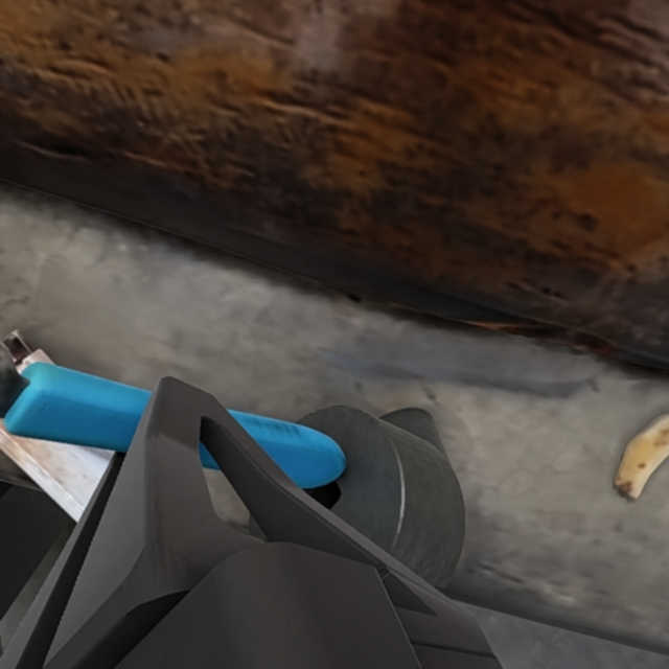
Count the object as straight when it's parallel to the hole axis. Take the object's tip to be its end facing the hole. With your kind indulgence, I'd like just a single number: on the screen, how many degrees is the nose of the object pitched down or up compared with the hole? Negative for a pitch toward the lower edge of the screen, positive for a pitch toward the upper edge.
+5°
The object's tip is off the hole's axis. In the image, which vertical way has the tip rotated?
Up
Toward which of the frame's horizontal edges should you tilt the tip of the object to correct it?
Toward the bottom edge
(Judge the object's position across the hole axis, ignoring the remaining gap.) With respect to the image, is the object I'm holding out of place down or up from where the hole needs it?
up
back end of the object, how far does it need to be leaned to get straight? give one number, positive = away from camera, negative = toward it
+7°
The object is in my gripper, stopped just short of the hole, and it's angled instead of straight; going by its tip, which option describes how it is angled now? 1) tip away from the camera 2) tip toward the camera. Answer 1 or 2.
1
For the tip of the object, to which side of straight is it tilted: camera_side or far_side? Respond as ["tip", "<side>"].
["tip", "far_side"]
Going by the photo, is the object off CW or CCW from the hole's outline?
It's off 4° CW.
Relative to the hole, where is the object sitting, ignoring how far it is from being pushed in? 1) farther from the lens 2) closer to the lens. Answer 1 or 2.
2
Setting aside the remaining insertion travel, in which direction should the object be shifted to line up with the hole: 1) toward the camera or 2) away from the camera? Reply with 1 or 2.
2
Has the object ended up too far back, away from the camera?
No
